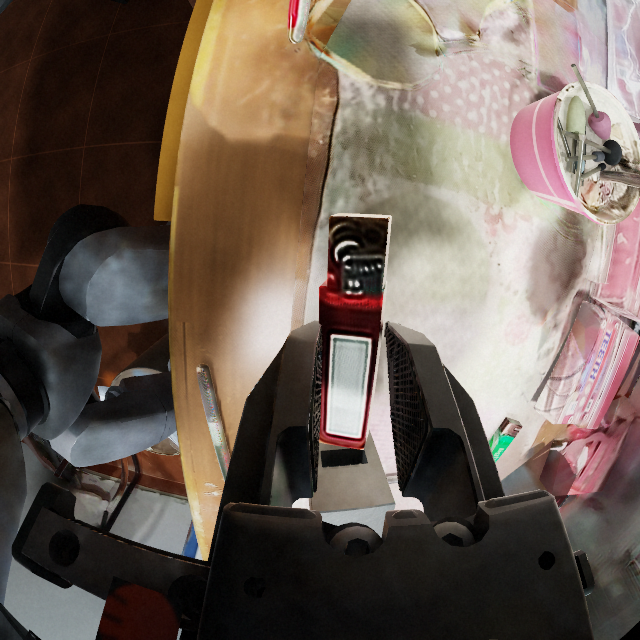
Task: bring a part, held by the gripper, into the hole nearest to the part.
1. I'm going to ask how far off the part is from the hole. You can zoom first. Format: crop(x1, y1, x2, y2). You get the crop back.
crop(190, 230, 460, 500)
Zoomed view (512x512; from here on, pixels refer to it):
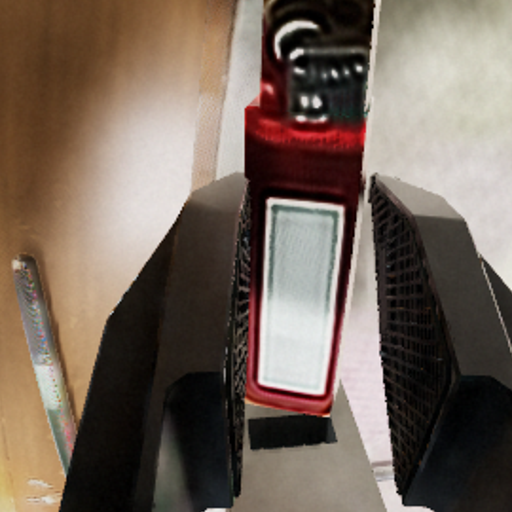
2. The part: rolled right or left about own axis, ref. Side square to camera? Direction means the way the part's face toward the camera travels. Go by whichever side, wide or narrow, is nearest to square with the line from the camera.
left
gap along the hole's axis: 10.8 mm
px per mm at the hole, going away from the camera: 3.0
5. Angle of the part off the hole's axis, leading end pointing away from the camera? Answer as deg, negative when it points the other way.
+6
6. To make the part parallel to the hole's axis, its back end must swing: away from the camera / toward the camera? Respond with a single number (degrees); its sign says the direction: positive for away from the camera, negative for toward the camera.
+6
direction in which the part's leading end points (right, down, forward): [0.00, 0.90, 0.44]
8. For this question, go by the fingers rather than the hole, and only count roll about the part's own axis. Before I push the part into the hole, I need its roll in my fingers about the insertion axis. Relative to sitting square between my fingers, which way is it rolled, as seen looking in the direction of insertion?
Clockwise
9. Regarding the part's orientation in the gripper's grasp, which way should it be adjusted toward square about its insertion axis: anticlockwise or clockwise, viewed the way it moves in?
Anticlockwise
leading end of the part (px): [290, 397]
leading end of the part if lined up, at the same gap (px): [293, 396]
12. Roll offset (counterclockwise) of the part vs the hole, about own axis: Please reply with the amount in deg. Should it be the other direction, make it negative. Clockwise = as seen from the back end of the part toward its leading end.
-23
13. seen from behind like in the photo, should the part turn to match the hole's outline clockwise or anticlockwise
anticlockwise
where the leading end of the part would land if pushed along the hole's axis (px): [289, 432]
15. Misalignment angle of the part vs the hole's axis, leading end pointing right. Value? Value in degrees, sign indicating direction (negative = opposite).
-1
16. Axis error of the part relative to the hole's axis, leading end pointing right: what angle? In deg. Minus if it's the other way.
-1
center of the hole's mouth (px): [291, 430]
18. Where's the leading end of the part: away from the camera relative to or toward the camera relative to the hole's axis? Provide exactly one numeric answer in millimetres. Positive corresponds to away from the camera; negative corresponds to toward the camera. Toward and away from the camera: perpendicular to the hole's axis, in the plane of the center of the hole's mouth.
-0.5
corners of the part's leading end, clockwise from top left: [255, 373], [338, 390], [329, 422], [242, 404]
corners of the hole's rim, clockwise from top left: [246, 418], [329, 411], [338, 442], [250, 450]
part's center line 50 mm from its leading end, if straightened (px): [299, 180]
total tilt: 6 degrees
